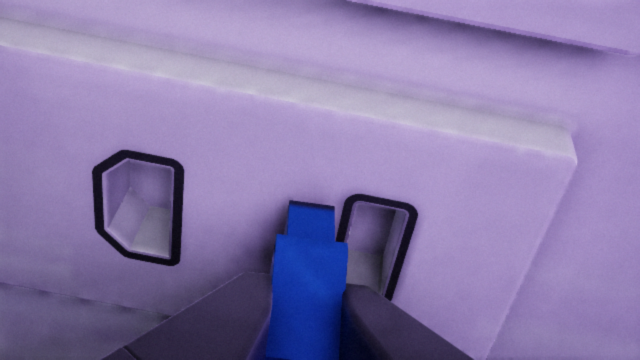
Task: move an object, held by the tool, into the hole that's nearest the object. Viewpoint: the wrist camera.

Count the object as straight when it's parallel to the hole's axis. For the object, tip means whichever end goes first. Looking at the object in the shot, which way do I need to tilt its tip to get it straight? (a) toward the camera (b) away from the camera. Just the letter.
a
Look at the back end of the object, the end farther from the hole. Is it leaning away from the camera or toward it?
Toward it
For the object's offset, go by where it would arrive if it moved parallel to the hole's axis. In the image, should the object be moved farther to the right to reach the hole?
Yes
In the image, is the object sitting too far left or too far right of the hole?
Left
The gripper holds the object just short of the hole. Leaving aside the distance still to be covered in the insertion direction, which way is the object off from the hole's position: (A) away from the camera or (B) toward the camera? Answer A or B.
B
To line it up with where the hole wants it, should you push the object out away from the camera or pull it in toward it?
Push out
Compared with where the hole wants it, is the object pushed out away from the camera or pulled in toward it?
Pulled in
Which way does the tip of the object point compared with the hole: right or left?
Left
